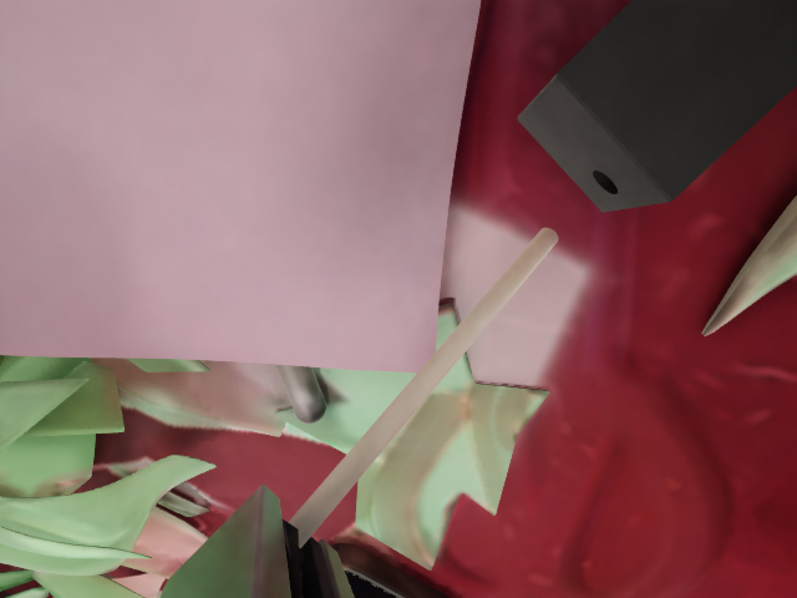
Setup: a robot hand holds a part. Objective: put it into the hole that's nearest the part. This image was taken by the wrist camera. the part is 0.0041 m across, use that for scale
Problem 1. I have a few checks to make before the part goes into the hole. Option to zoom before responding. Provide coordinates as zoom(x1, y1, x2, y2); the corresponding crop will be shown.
zoom(490, 150, 690, 350)
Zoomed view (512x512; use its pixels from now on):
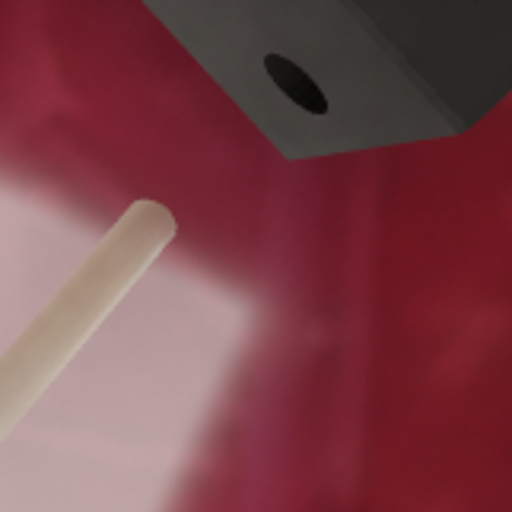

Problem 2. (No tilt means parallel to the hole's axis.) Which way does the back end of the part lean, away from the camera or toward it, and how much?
Toward the camera, 25 degrees.

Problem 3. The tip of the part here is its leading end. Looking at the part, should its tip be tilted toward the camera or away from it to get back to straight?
toward
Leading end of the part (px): [156, 216]
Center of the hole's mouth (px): [295, 84]
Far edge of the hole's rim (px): [285, 94]
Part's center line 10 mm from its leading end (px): [87, 296]
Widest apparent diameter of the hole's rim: 84 px
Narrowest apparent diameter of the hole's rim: 30 px
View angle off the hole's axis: 71°
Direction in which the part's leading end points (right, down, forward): [0.64, -0.68, 0.36]
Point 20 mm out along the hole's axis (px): [111, 257]
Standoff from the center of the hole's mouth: 15.1 mm
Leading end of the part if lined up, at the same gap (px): [156, 215]
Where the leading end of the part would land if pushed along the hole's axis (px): [294, 85]
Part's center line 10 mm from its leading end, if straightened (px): [65, 301]
